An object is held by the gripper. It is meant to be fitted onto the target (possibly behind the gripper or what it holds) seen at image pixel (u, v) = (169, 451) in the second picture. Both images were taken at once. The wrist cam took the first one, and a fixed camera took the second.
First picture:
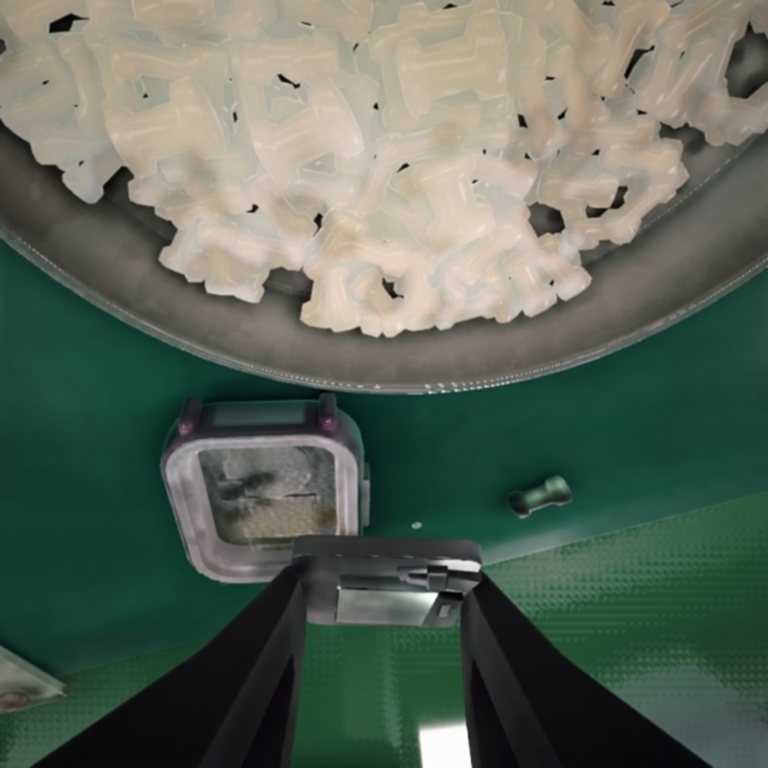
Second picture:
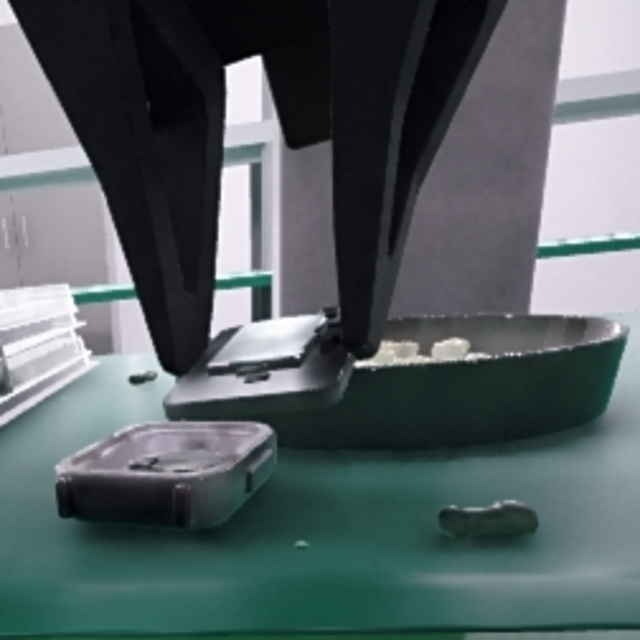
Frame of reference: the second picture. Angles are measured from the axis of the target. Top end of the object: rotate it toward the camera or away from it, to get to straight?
Away
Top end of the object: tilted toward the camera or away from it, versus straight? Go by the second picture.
Toward
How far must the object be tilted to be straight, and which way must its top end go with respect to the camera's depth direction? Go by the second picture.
11 degrees, top end away from the camera
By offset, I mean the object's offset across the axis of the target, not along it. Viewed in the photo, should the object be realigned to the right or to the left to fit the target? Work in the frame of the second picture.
Left
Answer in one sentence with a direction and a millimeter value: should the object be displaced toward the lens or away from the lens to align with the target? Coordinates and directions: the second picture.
It should be displaced 6.5 mm away from the lens.
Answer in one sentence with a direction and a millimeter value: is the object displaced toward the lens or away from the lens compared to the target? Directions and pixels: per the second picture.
It is displaced 6.5 mm toward the lens.
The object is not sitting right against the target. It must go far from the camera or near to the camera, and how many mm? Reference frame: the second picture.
Far from the camera, by 6.5 mm.
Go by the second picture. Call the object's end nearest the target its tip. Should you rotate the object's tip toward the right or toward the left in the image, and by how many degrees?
Toward the left, 9°
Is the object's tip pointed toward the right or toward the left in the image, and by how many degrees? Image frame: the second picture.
Toward the right, 9°
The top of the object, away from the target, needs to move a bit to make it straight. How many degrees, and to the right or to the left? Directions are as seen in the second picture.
9° to the right
